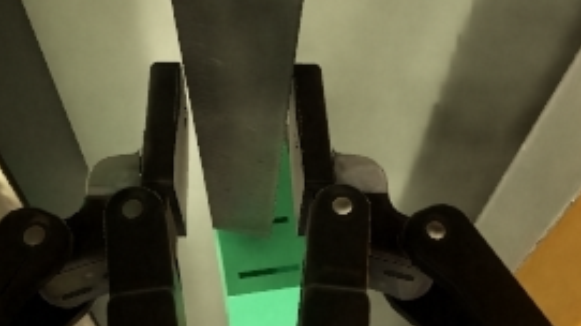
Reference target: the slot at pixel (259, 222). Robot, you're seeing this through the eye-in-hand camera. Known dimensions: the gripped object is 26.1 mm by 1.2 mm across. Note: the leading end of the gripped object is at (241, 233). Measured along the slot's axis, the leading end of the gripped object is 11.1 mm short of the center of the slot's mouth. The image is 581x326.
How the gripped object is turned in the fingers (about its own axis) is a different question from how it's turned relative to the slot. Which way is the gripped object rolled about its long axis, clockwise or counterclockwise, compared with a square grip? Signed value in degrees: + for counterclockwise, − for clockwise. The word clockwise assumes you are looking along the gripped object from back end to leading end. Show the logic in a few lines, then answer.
Across its leading end, its midline runs from (213, 227) to (270, 238)
Square in the fingers, that would run from (212, 233) to (271, 232)
So it's rolled about 12° clockwise
So: -12
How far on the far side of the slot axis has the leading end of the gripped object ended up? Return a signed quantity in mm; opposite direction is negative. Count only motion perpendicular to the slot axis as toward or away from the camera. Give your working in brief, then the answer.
Leading end at (241, 233), slot at (259, 222)
Gap along the axis ≈ 11.1 mm
Pushed straight in, it lands at (242, 246)
Its miss has a component of 23.8 px towards the camera
Scale that way ≈ 1.8 px/mm
Offset = 23.8 / 1.8 = 13.2 mm
So: -13.2
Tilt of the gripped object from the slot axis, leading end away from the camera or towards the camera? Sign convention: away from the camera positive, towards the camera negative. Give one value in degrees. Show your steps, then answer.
If it were straight, the gripped object would be seen about 33° from end-on
It's seen about 18° from end-on
Its back end leans 33 - 18 = 15° towards the camera, so its leading end points away from the camera
So: +15
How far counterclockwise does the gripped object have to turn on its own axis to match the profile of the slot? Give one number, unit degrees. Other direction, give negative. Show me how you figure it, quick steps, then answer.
Across its leading end, its midline runs from (213, 227) to (270, 238)
Matched to the slot, that would run from (212, 237) to (270, 229)
So it's rolled about 20° clockwise
So: +20
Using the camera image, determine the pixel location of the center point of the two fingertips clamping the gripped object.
(238, 90)
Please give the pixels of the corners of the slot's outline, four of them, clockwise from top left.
(229, 223), (287, 216), (289, 221), (230, 229)
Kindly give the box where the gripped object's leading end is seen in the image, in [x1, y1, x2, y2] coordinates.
[212, 226, 270, 240]
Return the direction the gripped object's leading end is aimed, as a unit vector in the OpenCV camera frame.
[-0.06, 0.20, 0.98]
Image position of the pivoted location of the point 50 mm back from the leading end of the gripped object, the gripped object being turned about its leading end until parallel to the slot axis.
(240, 158)
